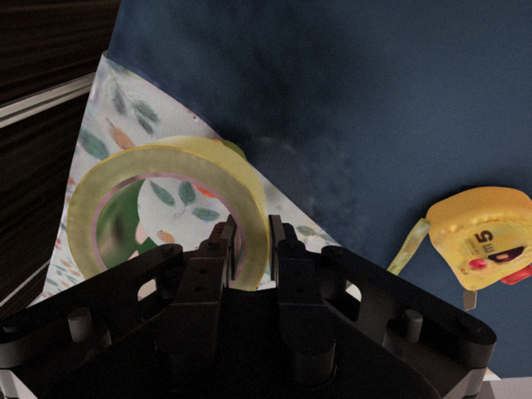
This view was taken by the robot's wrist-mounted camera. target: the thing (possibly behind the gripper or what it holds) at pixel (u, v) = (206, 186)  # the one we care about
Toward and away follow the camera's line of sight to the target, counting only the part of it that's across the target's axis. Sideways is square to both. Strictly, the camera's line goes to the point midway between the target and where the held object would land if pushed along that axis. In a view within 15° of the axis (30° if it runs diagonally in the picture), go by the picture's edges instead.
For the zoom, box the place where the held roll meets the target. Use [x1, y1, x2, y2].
[80, 110, 330, 360]
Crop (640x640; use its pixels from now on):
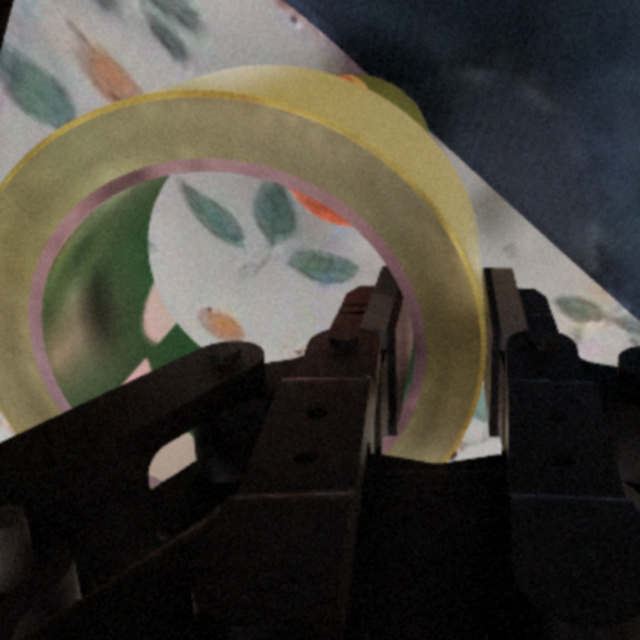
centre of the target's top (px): (324, 195)
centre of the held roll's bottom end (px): (288, 261)
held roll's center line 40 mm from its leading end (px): (242, 332)
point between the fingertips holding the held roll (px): (447, 318)
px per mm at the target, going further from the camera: 2.3
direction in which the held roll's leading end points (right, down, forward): [-0.02, -0.33, 0.94]
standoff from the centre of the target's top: 27.8 mm
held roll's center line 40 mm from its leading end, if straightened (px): (206, 379)
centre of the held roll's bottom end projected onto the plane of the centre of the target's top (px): (331, 200)
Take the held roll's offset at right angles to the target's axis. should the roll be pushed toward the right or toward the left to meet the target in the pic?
toward the left
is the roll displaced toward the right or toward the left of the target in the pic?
toward the right
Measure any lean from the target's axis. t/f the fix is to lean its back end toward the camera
false
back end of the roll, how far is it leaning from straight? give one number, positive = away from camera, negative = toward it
-26°
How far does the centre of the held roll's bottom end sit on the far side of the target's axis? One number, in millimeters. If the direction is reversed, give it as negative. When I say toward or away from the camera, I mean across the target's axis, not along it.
0.3
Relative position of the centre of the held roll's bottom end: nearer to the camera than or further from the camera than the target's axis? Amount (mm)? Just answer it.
further, 0.3 mm
